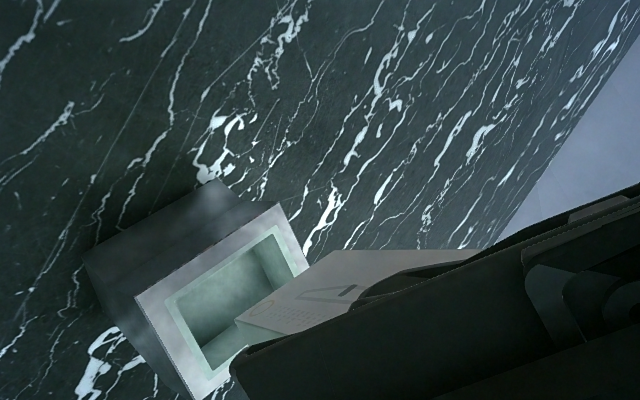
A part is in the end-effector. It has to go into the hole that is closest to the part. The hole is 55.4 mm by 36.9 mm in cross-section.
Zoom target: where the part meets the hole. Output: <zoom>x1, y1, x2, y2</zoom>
<zoom>120, 90, 430, 400</zoom>
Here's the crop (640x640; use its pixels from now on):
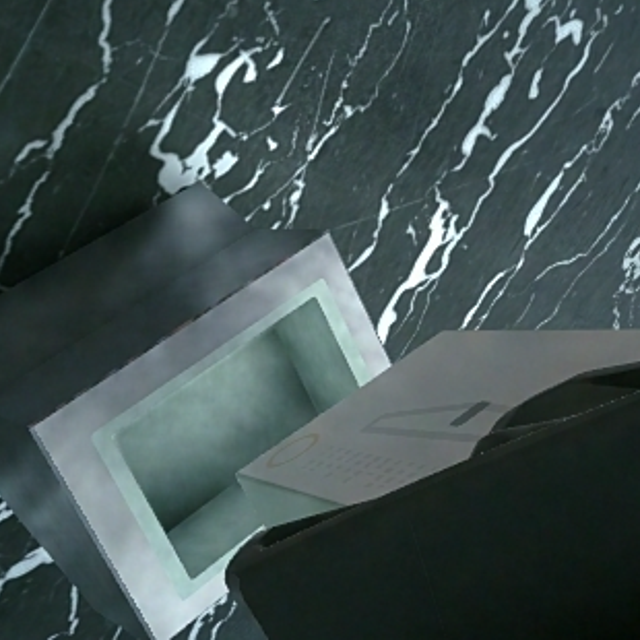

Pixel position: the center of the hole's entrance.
(255, 433)

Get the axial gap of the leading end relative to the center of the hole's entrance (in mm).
35.1 mm

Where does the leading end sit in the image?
(383, 470)

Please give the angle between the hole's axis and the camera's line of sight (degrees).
29.8°

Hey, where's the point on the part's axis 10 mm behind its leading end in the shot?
(404, 476)

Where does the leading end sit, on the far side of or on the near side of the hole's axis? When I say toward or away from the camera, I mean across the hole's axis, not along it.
far side

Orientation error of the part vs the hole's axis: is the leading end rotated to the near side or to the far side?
far side

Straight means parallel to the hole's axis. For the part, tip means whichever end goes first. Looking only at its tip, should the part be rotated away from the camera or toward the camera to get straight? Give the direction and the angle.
Toward the camera, 10.0°

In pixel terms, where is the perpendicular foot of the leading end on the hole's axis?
(341, 456)

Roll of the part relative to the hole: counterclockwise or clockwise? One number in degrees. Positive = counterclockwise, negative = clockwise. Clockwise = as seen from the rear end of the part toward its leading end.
-0.1

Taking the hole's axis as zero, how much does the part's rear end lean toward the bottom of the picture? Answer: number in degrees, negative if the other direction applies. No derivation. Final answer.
-0.8

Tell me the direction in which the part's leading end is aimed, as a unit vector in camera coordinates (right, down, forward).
[-0.44, 0.07, 0.90]

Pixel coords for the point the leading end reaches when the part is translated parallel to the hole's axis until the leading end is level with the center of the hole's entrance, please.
(294, 446)

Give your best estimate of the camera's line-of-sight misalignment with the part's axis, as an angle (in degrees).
25.5°
